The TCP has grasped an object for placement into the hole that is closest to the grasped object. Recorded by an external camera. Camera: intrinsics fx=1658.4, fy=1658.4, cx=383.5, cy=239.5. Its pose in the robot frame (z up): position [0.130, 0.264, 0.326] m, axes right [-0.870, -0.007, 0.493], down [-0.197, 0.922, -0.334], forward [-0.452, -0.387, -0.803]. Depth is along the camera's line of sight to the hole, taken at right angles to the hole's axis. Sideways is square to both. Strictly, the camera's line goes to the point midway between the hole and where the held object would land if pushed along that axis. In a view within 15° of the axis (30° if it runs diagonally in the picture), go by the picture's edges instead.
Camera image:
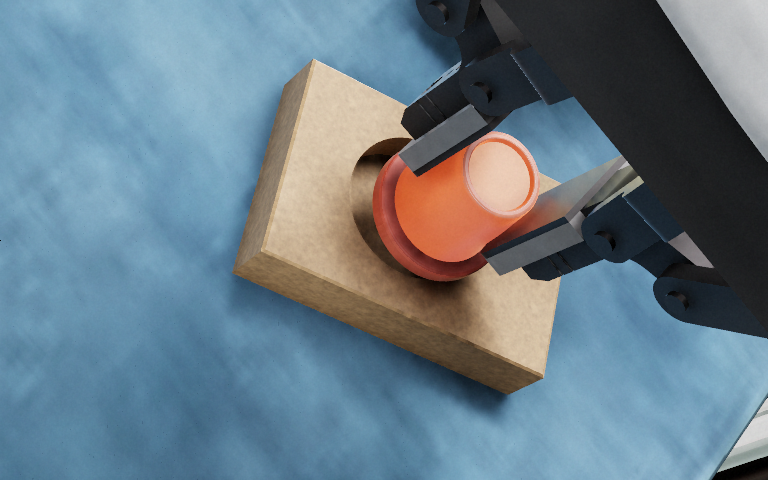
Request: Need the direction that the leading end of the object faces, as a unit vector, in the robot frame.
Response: [-0.04, -0.08, -1.00]
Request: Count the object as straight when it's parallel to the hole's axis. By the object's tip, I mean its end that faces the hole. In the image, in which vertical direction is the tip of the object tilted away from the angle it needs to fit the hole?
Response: Up
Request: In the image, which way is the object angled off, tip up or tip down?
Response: Tip up
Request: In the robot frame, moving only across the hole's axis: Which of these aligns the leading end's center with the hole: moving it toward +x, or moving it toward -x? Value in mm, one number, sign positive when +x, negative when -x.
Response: 2.9
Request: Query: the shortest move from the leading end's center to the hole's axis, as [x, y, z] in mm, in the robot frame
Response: [2.9, -2.3, 0.0]
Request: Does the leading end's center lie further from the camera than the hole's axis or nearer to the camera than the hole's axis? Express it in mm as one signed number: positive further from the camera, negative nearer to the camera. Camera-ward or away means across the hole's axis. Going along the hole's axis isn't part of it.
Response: 0.7
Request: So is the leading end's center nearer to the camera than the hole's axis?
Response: no
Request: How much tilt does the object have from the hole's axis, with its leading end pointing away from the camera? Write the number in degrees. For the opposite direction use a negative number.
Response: 5
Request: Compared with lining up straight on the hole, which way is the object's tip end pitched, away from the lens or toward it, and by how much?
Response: Away from the lens, 5°
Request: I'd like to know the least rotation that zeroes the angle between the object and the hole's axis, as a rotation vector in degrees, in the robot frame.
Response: [5, -2, 0]
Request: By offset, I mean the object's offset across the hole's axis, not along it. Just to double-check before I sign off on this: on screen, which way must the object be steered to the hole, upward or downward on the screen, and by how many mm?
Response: Upward, 3.6 mm
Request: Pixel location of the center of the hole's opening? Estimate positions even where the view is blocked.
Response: [415, 207]
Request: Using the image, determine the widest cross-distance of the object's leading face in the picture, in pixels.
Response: 141 px
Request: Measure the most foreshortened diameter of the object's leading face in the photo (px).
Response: 117 px
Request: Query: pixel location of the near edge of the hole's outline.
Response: [365, 241]
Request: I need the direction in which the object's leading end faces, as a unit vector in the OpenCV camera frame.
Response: [-0.46, 0.26, 0.85]
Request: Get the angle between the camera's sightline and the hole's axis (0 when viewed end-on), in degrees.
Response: 38 degrees
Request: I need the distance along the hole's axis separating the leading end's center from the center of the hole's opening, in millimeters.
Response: 3.6 mm
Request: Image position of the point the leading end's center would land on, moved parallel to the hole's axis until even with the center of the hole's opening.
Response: [426, 218]
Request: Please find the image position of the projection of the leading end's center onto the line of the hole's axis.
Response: [423, 202]
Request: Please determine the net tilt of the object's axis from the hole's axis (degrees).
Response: 5 degrees
